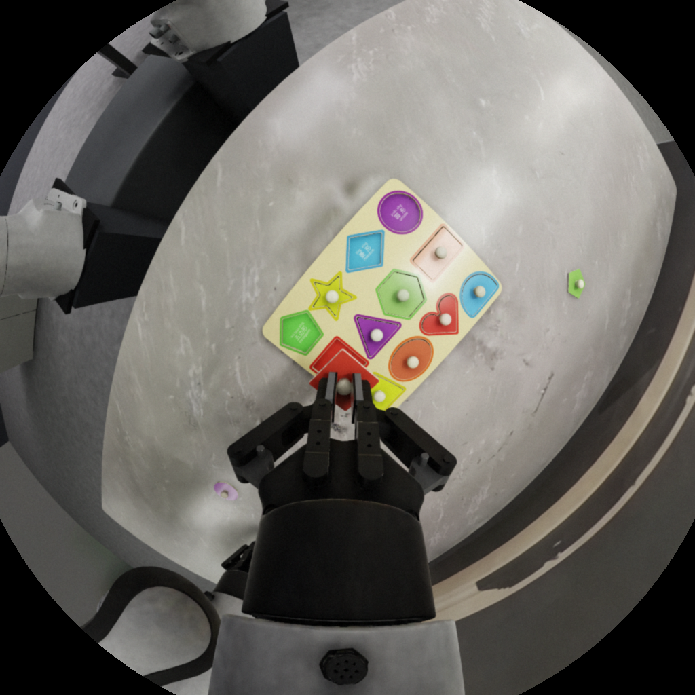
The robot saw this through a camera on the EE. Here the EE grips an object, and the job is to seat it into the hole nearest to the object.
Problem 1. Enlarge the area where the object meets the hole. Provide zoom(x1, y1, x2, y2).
zoom(250, 260, 420, 430)
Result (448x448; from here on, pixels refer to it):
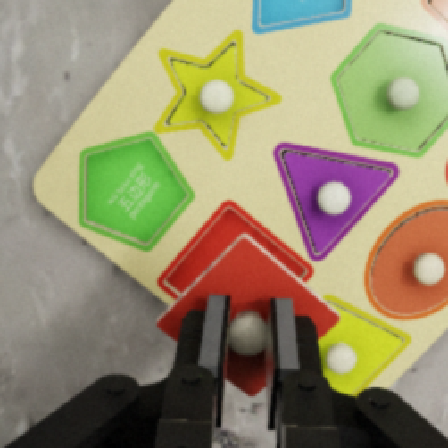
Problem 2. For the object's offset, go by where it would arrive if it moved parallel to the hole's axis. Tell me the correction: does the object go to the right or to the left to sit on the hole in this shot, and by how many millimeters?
To the left, 5 millimeters
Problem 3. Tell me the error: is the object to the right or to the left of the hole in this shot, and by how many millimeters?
To the right, 5 millimeters
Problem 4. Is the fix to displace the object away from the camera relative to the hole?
Yes
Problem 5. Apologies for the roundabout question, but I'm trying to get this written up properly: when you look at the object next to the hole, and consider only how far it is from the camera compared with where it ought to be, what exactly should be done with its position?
Move it farther from the camera
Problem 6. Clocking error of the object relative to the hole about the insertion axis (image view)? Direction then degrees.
CW 2.4 deg
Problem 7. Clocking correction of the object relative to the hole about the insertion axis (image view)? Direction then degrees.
CCW 2.4 deg
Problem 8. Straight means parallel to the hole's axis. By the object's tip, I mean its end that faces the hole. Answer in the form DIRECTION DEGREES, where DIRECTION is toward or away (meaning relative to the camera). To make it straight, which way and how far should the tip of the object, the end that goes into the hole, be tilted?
away 7.1
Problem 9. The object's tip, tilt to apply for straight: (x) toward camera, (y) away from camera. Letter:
y
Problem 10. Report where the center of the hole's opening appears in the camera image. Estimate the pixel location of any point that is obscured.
[235, 276]
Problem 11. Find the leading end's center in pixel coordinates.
[248, 317]
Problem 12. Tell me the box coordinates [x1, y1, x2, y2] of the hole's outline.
[162, 205, 308, 343]
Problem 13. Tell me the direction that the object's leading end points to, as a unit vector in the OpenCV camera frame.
[0.00, -0.39, 0.92]
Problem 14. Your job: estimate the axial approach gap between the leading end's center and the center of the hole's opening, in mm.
71 mm
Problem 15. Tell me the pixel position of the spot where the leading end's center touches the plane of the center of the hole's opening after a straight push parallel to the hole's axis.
[247, 250]
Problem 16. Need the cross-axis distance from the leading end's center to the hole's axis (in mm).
13 mm
